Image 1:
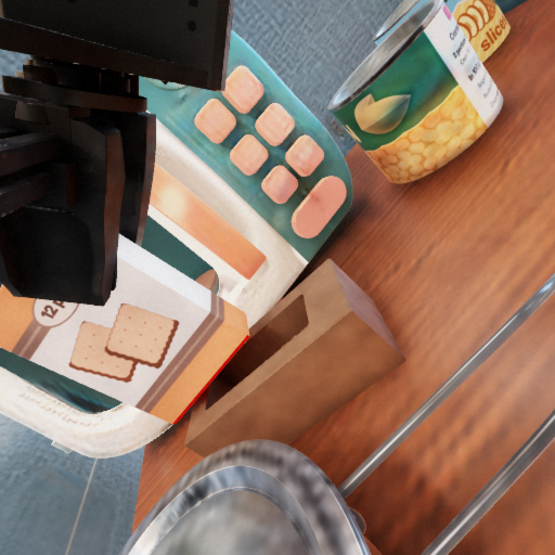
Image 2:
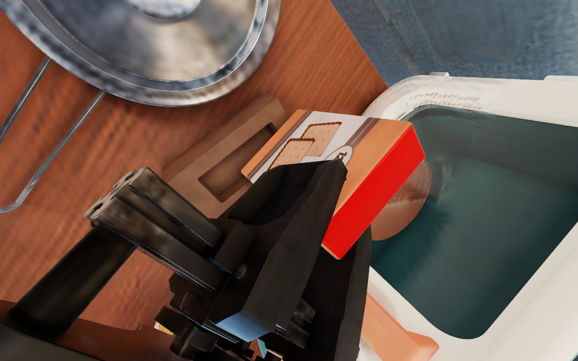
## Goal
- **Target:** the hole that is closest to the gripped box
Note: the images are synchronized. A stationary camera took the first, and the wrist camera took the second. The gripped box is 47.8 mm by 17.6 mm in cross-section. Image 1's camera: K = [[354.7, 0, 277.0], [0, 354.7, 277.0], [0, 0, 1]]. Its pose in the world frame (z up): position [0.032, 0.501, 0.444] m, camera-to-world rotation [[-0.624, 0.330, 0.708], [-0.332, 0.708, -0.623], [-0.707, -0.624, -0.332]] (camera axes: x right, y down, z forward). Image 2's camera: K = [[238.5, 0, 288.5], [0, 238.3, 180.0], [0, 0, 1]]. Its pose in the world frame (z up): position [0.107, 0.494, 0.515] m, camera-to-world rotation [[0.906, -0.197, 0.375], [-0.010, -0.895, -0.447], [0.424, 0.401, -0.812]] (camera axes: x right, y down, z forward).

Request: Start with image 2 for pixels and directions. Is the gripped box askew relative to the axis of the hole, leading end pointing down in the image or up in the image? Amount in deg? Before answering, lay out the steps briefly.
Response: Leading end at (278, 149)
50 mm back along its center line: (331, 173)
If it were straight, that would be at (326, 185)
The difference has a component of 10.9 px up in the image
At about 2.24 px/mm, that's 10.9 / 2.24 = 4.9 mm
Its back end leans asin(4.9 / 50) = 6° that way, so its leading end points down in the image
=> Down, 6°
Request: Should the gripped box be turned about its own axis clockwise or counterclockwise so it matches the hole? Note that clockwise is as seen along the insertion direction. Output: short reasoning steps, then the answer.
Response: Across its leading end, its midline runs from (250, 180) to (305, 119)
Matched to the hole, that would run from (246, 176) to (308, 123)
So it's rolled about 7° counterclockwise
=> Clockwise
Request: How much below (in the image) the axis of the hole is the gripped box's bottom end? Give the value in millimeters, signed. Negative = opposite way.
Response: -7.1
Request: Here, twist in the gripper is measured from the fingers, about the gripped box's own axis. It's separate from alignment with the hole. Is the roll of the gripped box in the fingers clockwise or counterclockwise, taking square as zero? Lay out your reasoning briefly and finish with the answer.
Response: Across its leading end, its midline runs from (250, 180) to (305, 119)
Square in the fingers, that would run from (247, 177) to (307, 123)
So it's rolled about 6° counterclockwise
=> Counterclockwise
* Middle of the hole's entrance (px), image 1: (254, 351)
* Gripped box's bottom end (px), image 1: (212, 368)
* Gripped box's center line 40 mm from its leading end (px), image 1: (117, 317)
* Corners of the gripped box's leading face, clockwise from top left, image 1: (247, 313), (251, 336), (175, 427), (179, 395)
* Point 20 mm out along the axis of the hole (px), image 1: (212, 319)
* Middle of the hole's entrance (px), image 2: (245, 163)
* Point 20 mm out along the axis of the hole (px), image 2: (256, 177)
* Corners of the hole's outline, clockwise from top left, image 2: (196, 179), (271, 121), (289, 149), (221, 203)
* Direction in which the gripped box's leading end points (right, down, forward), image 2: [-0.46, -0.30, 0.83]
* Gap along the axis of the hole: 4.2 mm
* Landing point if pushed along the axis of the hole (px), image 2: (275, 147)
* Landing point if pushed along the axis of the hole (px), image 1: (220, 374)
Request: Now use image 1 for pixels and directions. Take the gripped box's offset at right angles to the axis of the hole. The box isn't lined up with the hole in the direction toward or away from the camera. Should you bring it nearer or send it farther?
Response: Nearer
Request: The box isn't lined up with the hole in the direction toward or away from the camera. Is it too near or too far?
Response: Too far
